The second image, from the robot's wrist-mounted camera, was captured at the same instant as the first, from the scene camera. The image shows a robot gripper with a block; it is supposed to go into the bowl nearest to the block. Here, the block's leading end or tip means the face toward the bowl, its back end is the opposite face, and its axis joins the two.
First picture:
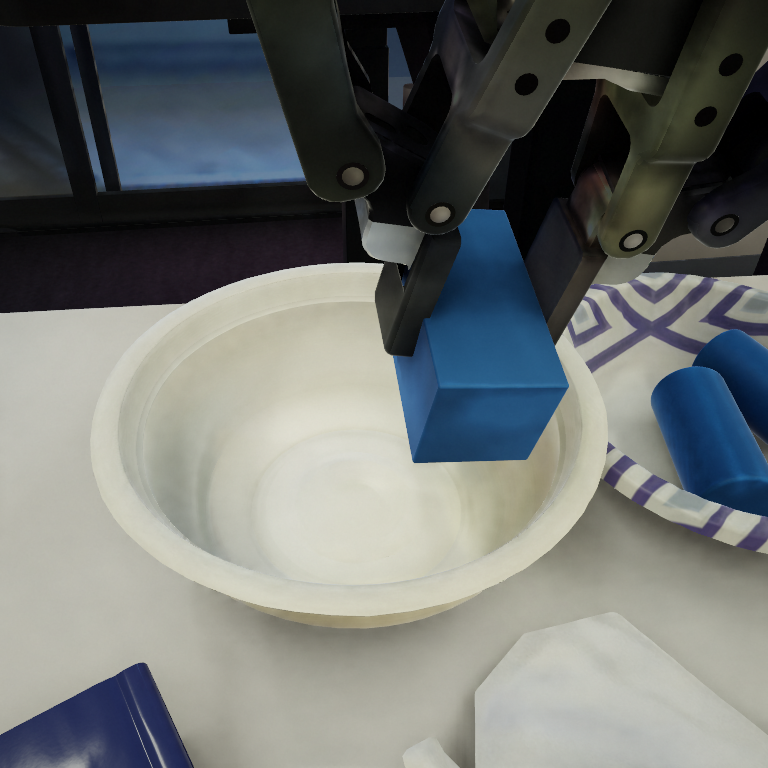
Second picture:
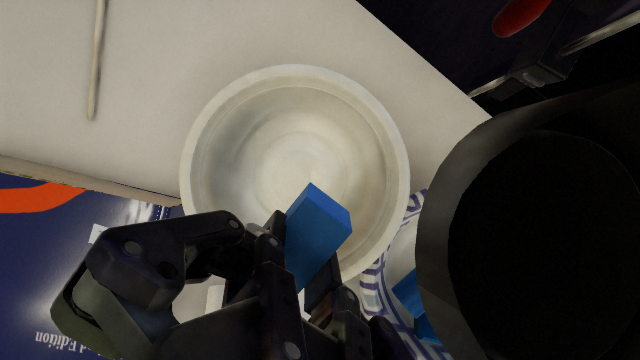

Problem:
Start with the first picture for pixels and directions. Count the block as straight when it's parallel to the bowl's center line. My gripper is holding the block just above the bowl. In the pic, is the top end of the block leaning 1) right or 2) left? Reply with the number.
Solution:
1
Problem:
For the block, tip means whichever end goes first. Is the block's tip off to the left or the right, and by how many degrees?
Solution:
The left, 8°
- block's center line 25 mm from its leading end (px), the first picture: (471, 301)
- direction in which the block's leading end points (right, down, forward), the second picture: [0.03, -0.25, 0.97]
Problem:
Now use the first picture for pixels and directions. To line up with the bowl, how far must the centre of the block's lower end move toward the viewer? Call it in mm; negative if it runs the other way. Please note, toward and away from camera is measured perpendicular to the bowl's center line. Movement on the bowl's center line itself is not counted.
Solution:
-17.8
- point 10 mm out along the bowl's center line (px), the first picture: (352, 367)
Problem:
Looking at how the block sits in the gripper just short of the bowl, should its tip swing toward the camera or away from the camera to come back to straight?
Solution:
Its tip should swing 10° toward the camera.
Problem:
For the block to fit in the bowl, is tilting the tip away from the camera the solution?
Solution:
No
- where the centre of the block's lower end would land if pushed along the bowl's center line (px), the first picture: (441, 436)
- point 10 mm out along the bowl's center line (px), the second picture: (293, 180)
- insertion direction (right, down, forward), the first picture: [-0.02, 0.76, 0.65]
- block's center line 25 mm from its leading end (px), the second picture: (294, 253)
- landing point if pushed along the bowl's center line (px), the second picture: (300, 227)
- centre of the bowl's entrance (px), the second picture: (294, 179)
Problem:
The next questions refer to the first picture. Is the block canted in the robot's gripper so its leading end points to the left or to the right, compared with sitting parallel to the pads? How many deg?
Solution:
right, 5°
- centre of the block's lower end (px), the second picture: (299, 234)
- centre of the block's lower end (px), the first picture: (447, 367)
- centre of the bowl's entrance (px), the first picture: (352, 392)
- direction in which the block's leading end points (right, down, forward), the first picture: [-0.16, 0.62, 0.77]
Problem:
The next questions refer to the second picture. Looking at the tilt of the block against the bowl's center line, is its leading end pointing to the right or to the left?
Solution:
right
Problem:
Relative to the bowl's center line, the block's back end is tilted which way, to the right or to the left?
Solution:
left
